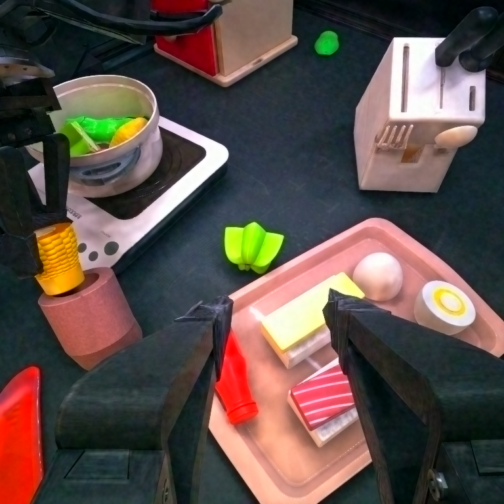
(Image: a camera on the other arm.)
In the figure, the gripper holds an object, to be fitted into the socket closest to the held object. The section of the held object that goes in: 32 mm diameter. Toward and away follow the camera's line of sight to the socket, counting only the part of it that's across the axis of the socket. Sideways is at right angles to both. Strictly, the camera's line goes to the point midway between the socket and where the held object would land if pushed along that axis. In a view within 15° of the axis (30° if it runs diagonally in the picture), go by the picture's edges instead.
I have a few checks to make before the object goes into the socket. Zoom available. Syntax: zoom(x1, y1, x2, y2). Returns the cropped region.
zoom(0, 200, 130, 330)
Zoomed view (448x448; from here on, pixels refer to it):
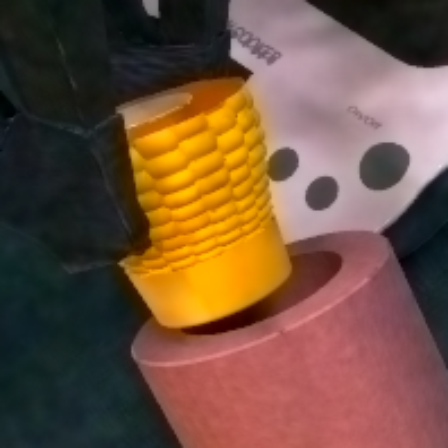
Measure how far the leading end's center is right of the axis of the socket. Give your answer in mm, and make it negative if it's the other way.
-6.2
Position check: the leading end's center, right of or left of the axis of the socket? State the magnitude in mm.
6.2 mm left
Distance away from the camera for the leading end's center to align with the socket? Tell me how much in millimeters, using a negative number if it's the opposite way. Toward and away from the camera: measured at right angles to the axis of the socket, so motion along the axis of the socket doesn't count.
2.0
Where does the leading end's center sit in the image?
(227, 294)
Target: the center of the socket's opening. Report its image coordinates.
(263, 291)
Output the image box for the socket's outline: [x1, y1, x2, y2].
[181, 251, 342, 335]
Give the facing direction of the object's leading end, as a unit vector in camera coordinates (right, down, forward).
[0.24, 0.90, 0.38]
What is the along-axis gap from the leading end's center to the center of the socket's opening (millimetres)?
3.1
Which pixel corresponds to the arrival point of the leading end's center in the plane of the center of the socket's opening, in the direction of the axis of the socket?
(233, 308)
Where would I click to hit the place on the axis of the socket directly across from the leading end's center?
(256, 278)
